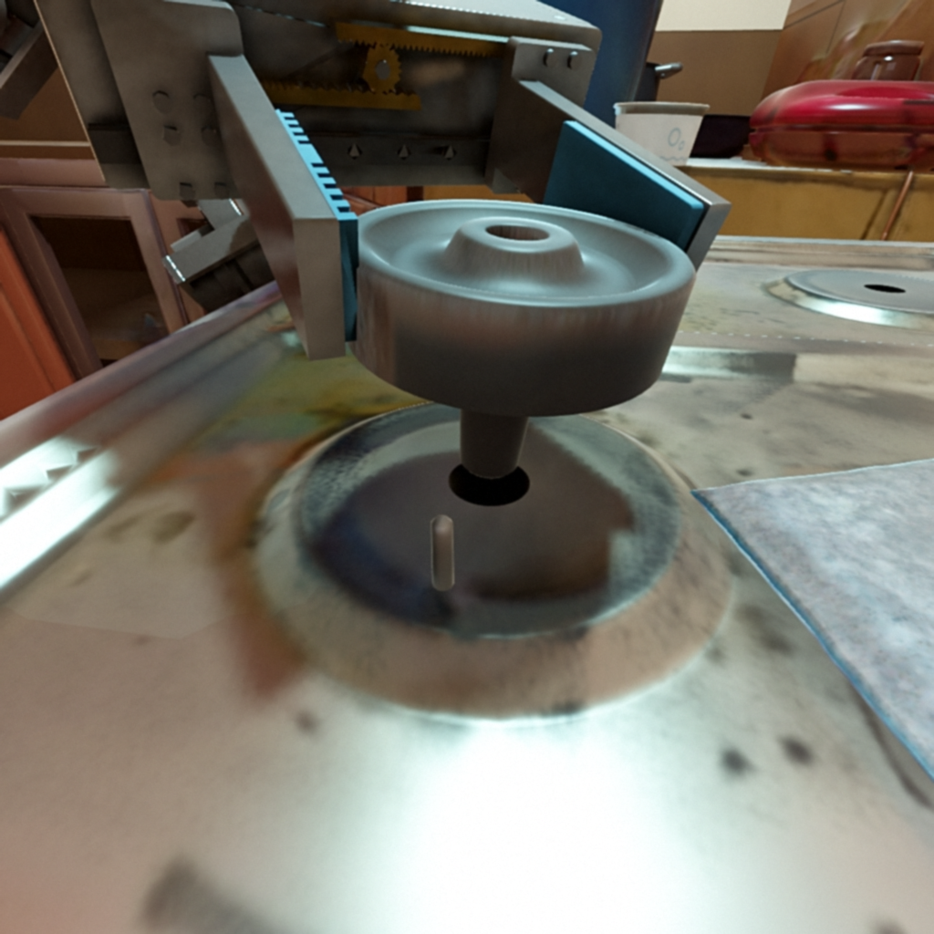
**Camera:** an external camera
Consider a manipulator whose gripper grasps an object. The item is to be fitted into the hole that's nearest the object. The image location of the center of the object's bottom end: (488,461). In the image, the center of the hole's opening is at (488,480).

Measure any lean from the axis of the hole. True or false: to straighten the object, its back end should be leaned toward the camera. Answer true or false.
false
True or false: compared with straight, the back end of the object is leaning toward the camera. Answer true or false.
true
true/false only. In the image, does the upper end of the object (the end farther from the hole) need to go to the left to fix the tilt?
true
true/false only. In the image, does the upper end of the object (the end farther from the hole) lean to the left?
false
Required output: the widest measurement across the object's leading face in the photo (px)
59
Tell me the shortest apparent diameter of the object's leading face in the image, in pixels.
37
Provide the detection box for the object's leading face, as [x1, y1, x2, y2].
[459, 443, 517, 480]
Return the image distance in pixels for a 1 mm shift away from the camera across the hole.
2.2
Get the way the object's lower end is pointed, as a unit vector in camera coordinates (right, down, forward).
[-0.07, 0.77, 0.64]
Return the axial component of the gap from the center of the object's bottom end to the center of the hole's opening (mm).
6.3
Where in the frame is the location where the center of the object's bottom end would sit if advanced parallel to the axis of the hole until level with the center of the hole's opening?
(487,481)
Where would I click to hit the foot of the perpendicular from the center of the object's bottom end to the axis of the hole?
(489,460)
